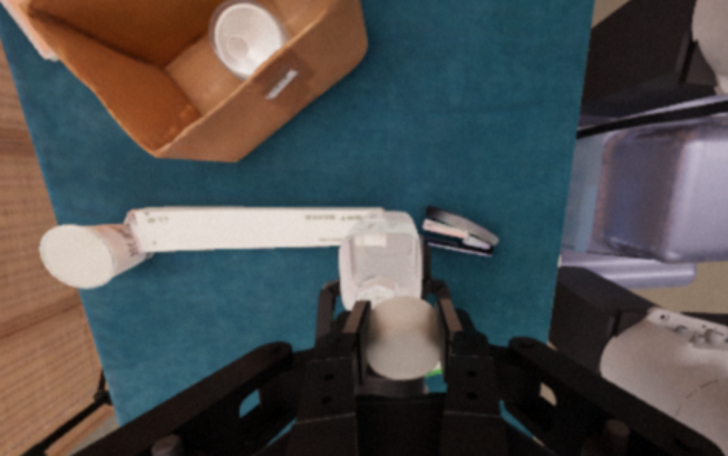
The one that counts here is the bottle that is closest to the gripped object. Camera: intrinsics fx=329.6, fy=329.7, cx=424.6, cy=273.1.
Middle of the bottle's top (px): (378, 308)
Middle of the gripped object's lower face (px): (403, 322)
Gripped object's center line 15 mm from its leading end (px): (403, 346)
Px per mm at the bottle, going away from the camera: 1.7
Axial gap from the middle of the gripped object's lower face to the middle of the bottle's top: 26.7 mm
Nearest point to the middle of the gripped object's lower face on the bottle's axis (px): (374, 331)
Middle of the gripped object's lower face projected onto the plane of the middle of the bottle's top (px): (403, 300)
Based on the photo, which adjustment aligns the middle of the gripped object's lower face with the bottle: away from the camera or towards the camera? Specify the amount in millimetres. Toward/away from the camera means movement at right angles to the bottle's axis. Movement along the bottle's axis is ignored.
5.0 mm away
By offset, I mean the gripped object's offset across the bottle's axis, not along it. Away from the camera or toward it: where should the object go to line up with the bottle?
Away from it
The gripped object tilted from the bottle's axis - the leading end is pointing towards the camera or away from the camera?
Towards
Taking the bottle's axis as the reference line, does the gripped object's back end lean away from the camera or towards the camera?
Away
